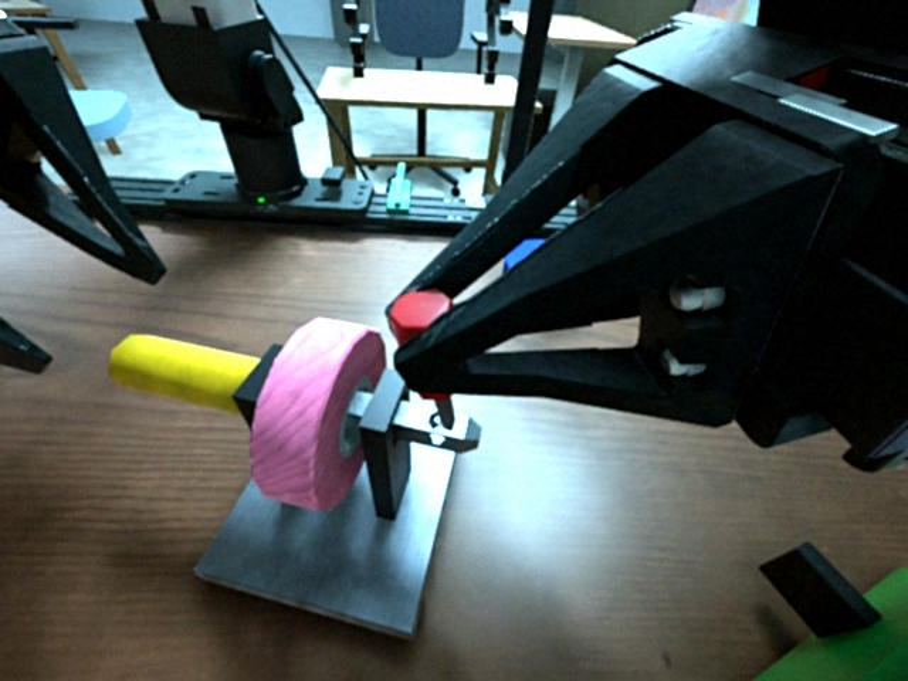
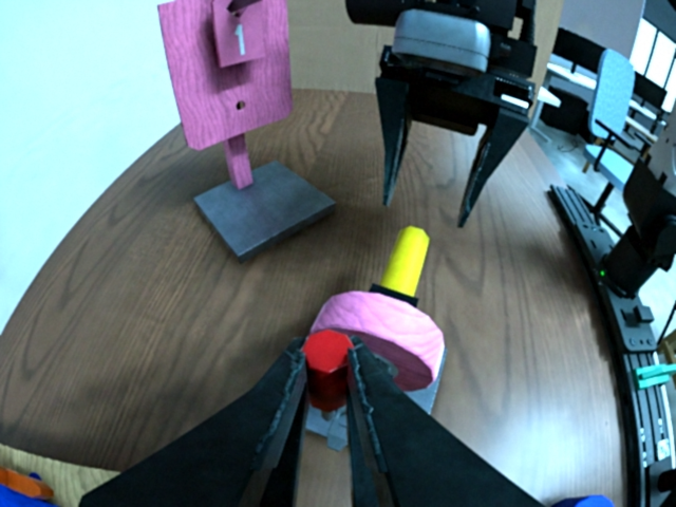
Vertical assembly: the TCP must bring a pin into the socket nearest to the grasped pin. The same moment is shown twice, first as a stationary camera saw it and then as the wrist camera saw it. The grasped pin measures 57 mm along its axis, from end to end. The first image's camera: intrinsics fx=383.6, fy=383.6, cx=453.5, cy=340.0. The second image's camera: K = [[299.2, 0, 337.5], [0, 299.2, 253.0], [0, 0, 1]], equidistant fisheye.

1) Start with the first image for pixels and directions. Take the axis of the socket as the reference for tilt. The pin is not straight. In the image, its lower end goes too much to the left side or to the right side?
right
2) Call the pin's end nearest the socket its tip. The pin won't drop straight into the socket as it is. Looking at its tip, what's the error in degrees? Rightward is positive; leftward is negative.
+10.6°
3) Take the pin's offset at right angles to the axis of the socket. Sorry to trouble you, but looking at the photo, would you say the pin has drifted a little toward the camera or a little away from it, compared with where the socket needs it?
toward
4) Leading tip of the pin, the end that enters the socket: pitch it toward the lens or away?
Toward the lens
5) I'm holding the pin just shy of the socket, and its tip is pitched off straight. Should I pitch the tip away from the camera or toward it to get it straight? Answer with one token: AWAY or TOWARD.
TOWARD
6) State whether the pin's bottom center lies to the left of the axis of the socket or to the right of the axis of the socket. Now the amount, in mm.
4 mm right
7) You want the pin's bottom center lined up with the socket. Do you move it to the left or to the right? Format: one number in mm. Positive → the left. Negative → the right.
4
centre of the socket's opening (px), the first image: (440,421)
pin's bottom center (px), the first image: (450,428)
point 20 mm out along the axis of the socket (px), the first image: (442,388)
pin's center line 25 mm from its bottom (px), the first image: (439,385)
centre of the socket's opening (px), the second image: (346,418)
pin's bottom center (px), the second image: (327,419)
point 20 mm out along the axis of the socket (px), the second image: (348,409)
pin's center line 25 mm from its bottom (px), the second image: (327,396)
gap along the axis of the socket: 8 mm
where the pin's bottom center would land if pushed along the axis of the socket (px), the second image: (327,421)
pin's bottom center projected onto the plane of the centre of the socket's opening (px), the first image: (448,440)
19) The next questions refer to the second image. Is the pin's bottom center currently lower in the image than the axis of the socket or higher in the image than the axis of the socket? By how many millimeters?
2 mm lower
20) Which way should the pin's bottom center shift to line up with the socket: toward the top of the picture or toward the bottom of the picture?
up
